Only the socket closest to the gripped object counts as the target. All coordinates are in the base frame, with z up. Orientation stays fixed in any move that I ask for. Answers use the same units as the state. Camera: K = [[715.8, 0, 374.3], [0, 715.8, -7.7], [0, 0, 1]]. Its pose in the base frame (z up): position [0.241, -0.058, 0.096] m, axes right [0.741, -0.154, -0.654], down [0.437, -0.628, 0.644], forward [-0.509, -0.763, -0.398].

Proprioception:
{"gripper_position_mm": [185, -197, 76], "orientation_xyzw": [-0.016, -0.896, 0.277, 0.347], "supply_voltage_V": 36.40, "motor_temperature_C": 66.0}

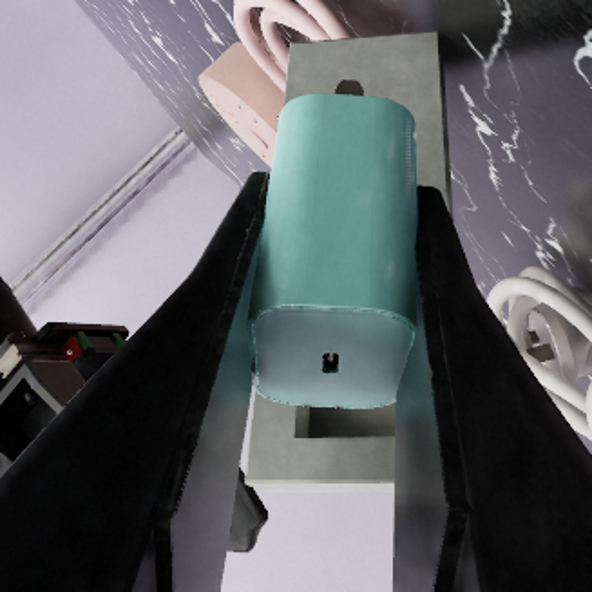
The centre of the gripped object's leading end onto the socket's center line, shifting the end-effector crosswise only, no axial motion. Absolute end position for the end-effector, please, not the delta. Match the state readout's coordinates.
[185, -197, 76]
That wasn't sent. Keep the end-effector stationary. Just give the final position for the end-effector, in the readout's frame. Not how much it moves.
[185, -197, 76]
